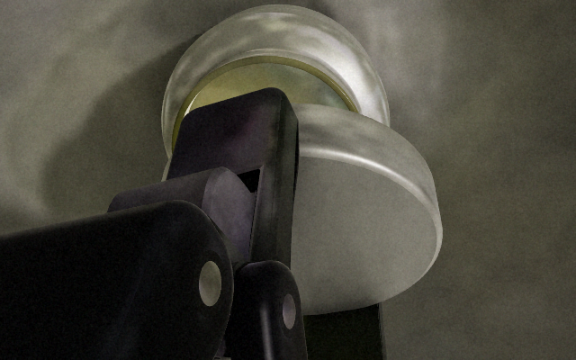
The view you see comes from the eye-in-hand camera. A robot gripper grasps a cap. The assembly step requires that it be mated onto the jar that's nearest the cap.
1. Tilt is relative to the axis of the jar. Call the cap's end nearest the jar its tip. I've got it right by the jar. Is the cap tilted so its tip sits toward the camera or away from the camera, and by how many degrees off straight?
Tip toward the camera, 27°
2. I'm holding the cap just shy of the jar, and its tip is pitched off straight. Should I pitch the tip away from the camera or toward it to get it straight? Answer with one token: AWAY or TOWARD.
AWAY
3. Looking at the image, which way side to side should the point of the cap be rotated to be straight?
Right
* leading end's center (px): (297, 205)
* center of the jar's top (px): (268, 156)
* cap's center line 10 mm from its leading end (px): (295, 239)
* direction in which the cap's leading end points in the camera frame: [0.04, -0.75, 0.66]
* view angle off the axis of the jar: 20°
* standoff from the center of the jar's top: 34.2 mm
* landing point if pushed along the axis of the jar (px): (300, 157)
